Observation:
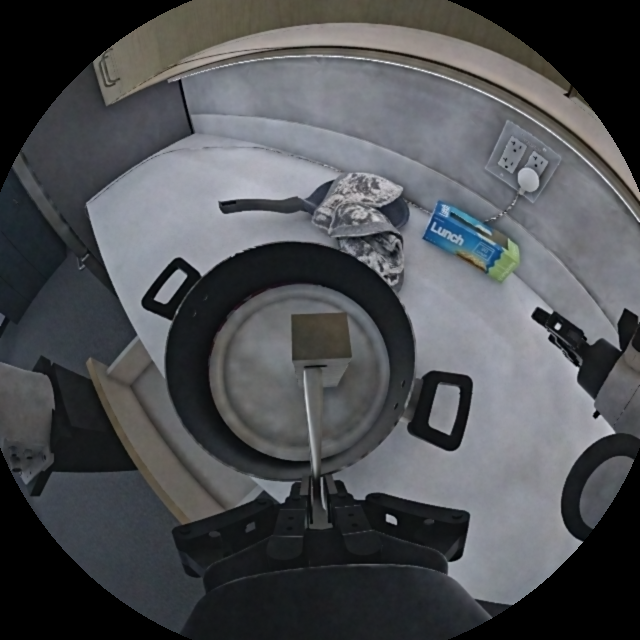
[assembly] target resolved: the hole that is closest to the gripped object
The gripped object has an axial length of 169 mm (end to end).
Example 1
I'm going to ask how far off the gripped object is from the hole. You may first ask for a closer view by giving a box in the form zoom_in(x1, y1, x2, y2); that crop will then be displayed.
zoom_in(250, 330, 350, 430)
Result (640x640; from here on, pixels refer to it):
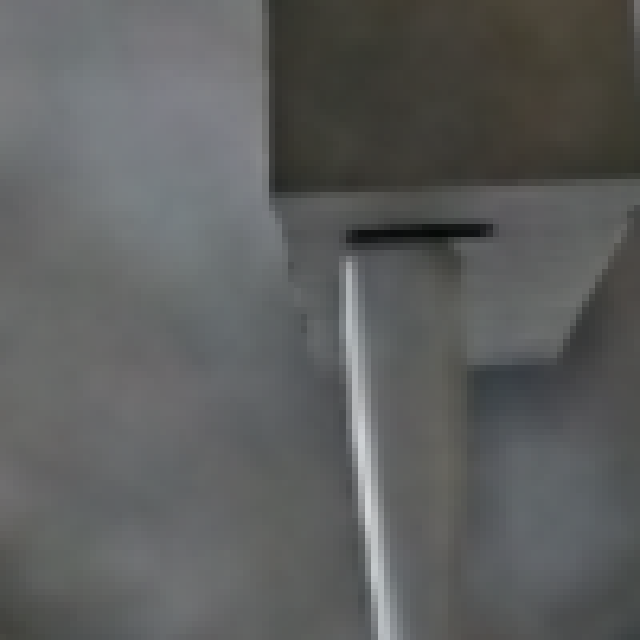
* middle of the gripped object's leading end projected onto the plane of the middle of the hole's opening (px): (398, 222)
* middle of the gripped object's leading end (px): (399, 239)
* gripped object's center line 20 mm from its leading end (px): (406, 412)
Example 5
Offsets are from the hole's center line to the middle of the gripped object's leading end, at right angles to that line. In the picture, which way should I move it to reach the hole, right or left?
right
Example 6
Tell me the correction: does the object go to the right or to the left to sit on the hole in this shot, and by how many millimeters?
To the right, 2.3 millimeters
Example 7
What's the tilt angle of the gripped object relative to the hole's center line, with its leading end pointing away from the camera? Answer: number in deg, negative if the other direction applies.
-8
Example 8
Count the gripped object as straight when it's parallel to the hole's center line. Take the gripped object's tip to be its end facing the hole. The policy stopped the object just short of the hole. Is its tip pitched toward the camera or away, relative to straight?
Its tip is pitched toward the camera.
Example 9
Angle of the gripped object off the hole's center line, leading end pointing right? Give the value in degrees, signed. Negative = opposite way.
1
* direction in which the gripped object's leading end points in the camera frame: [-0.04, -0.94, 0.33]
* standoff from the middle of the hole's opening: 2.0 mm
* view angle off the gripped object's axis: 82°
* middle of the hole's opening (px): (419, 233)
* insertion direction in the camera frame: [-0.06, -0.89, 0.45]
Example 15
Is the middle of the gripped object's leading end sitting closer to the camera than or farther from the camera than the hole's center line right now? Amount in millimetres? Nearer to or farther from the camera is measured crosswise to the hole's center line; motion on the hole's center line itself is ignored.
Hard to tell from this view: somewhere between 12.0 mm closer and 0.0 mm. I'd look again from closer, or from another side.
